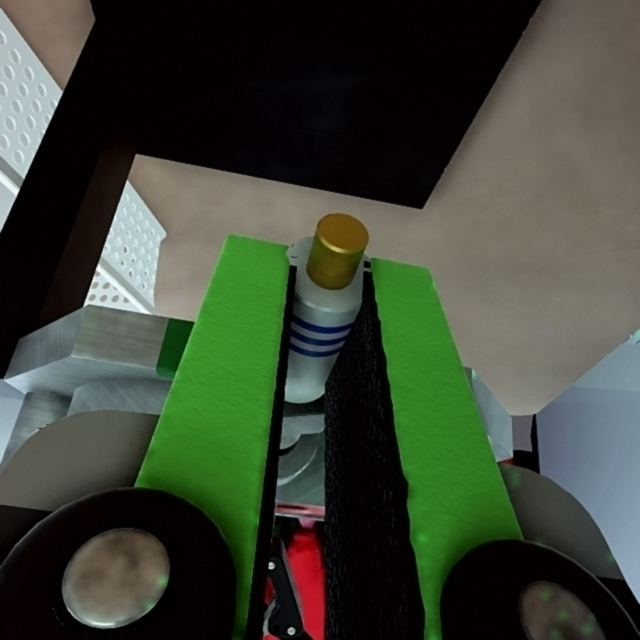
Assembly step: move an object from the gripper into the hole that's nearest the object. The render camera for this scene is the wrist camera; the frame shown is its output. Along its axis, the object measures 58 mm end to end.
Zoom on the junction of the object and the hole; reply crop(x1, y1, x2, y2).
crop(170, 310, 330, 470)
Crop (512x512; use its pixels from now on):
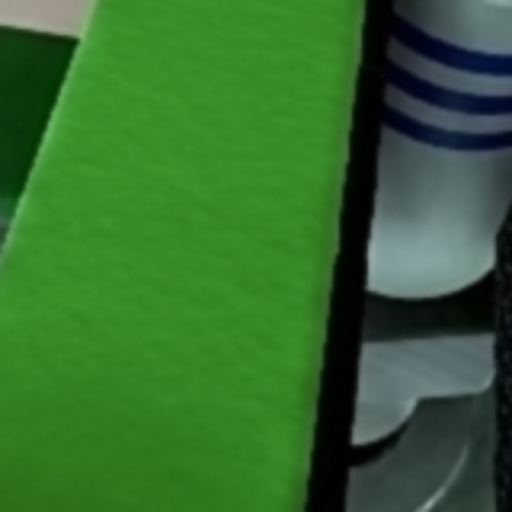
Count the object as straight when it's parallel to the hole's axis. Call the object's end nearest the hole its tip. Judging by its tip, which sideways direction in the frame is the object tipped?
Left
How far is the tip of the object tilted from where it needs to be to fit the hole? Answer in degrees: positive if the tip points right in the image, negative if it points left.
-3°
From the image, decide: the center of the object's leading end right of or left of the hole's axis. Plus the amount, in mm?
0.5 mm right
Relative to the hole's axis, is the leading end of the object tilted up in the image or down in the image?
Down
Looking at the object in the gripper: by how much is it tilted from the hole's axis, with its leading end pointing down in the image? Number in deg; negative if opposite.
10
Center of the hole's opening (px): [331, 391]
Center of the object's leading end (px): [345, 371]
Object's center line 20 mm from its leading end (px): [391, 233]
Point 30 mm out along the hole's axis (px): [371, 272]
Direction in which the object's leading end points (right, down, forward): [-0.19, 0.55, 0.82]
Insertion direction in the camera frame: [-0.15, 0.40, 0.90]
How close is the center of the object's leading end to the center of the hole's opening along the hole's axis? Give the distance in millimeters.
Hard to tell when looking along the axis: roughly 3 to 15 mm. A side view would help.
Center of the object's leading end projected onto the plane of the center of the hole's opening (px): [339, 388]
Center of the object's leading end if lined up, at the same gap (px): [337, 374]
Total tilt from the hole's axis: 10 degrees
